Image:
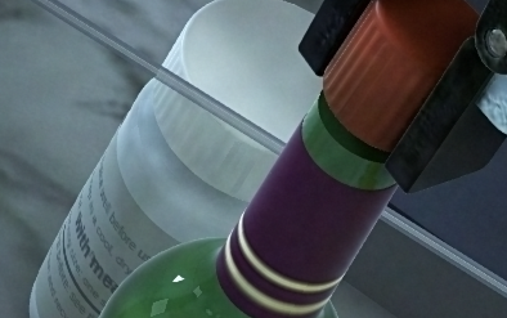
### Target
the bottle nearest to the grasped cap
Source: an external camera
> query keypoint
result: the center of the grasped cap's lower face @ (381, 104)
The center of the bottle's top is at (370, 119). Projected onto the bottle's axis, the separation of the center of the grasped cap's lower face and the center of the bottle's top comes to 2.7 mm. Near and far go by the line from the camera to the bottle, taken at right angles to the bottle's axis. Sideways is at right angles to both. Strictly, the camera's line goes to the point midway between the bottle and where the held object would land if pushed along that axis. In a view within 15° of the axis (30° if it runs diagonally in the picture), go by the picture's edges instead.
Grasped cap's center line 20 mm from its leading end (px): (432, 31)
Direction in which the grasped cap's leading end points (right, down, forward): [-0.43, 0.62, 0.66]
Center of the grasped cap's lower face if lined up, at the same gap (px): (376, 109)
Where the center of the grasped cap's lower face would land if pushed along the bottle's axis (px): (375, 113)
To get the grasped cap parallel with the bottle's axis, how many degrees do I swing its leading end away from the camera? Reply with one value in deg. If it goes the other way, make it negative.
+3
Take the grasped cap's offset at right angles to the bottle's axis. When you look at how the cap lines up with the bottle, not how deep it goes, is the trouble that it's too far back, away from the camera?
Yes
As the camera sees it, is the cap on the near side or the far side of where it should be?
the far side
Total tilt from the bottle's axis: 3 deg
